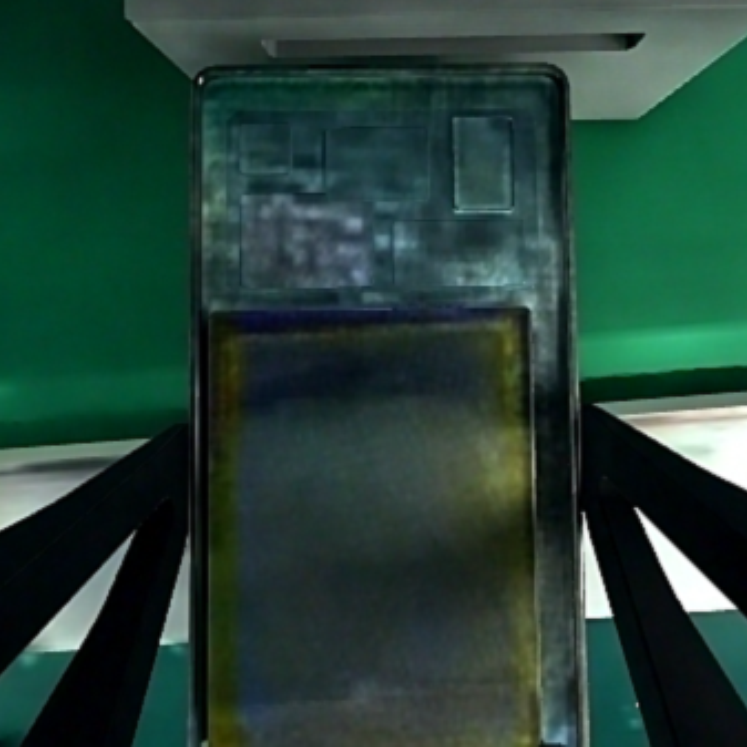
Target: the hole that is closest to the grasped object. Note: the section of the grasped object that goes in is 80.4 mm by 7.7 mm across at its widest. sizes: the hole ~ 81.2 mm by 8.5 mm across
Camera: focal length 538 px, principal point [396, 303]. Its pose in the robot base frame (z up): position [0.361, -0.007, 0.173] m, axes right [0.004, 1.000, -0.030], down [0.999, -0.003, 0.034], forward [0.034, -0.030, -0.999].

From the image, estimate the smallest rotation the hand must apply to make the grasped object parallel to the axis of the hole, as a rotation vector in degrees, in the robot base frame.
[0, 5, -1]
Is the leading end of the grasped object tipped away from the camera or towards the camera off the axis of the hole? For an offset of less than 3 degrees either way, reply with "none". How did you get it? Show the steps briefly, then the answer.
If it were straight, the grasped object would be seen about 69° from end-on
It's seen about 64° from end-on
Its back end leans 69 - 64 = 5° towards the camera, so its leading end points away from the camera
Answer: Away
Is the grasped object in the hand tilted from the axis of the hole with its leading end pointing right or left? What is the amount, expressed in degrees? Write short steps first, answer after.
Leading end at [381, 70]
50 mm back along its center line: [384, 300]
If it were straight, that would be at [382, 300]
The difference has a component of 2.5 px right
At about 4.61 px/mm, that's 2.5 / 4.61 = 0.5 mm
Its back end leans asin(0.5 / 50) = 1° that way, so its leading end points left
Answer: 1 degree left
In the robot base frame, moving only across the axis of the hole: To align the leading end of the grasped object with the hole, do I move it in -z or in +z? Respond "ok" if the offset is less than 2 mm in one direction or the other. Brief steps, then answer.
Move right ≈ 14.9 mm, along [0.00, 1.00, 0.01]
Move away from the camera ≈ 0.9 mm, along [0.00, 0.01, -1.00]
z: 14.9 × 0.01 + 0.9 × -1.0 = -0.8 mm
Answer: ok
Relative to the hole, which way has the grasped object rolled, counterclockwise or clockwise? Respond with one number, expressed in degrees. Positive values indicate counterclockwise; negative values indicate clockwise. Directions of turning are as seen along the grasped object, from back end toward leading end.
-3
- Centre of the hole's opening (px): [450, 45]
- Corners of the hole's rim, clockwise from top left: [259, 40], [648, 32], [631, 50], [270, 57]
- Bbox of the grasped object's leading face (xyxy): [198, 60, 562, 79]
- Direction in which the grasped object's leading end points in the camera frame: [-0.01, -1.00, 0.05]
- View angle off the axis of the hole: 66 degrees
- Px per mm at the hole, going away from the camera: 2.1
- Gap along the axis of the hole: 5.4 mm
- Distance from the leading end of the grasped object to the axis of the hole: 15.0 mm
